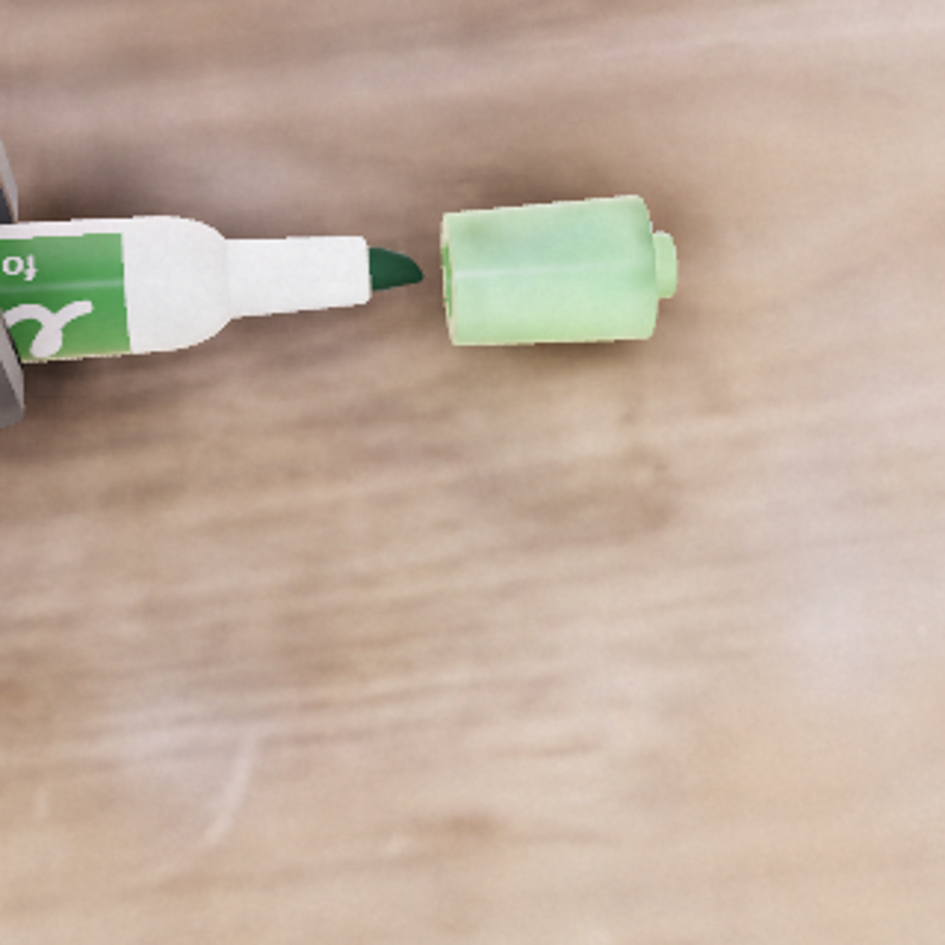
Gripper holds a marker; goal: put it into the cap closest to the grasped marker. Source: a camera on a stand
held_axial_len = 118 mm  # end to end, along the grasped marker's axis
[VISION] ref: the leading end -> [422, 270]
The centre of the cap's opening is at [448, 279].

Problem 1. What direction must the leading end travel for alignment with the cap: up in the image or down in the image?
down

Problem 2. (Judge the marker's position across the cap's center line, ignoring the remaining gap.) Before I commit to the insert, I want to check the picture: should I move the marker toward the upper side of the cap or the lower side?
Move it toward the lower side in the picture.

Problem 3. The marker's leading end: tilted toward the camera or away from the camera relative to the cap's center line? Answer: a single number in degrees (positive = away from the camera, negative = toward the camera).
0.6

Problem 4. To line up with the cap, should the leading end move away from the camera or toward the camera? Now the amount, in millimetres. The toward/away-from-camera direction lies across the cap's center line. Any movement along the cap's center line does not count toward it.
Unclear from this view: probably between 3 mm toward and 14 mm away. I'd look again from closer, or from another side.

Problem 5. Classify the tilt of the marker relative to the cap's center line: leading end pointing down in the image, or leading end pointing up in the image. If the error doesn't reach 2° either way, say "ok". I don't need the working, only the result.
ok

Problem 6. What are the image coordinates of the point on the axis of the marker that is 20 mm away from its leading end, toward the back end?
[255, 282]

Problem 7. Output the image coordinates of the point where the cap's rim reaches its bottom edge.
[451, 320]

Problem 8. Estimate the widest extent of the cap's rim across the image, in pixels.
81 px

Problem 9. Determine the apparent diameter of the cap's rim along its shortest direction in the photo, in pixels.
7 px

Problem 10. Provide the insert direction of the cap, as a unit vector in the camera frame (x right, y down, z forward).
[1.00, -0.07, -0.02]

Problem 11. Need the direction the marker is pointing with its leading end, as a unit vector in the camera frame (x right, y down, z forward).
[1.00, -0.07, -0.01]

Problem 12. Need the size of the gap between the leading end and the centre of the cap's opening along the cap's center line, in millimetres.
3 mm

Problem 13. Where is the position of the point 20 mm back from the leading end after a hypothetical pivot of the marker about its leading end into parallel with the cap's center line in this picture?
[255, 282]

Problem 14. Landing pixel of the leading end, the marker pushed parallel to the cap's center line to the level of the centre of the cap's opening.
[447, 269]
